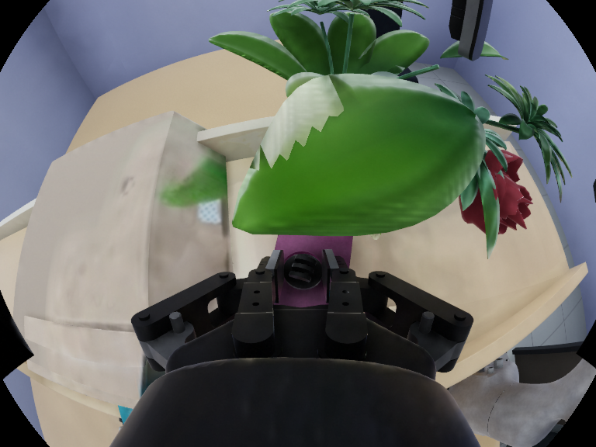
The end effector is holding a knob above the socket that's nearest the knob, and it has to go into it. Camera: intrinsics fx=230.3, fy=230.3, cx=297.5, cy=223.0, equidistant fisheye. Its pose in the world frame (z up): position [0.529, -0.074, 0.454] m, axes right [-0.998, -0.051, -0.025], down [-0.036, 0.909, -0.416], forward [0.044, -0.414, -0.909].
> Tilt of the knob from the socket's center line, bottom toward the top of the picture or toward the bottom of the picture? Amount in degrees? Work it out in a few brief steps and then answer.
Bottom at [303, 273]
20 mm back along its center line: [302, 266]
If it were straight, that would be at [302, 266]
The difference has a component of 0.4 px toward the top of the picture
At about 1.46 px/mm, that's 0.4 / 1.46 = 0.3 mm
Its back end leans asin(0.3 / 20) = 1° that way, so its bottom points toward the bottom of the picture
Final answer: down, 1°

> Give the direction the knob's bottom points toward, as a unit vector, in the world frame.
[-0.01, 0.01, -1.00]

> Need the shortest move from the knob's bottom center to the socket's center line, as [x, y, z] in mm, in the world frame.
[0.8, -3.7, 0.0]

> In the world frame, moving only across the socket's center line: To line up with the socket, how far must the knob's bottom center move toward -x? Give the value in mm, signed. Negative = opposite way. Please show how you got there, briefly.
Move to the right ≈ -0.6 mm, along [-1.00, -0.05, 0.00]
Move toward the bottom of the picture ≈ -3.7 mm, along [-0.05, 1.00, 0.00]
x: -0.6 × -1.0 + -3.7 × -0.05 = 0.8 mm
Final answer: -0.8

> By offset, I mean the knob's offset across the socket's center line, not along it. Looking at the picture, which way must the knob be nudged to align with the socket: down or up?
Up
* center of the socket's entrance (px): [302, 268]
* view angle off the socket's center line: 13°
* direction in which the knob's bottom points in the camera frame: [0.03, 0.43, 0.90]

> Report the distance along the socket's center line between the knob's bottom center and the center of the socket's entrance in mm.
Hard to tell from nearly end-on: probably 0 to 11 mm. A side view would help.
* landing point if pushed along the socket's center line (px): [303, 273]
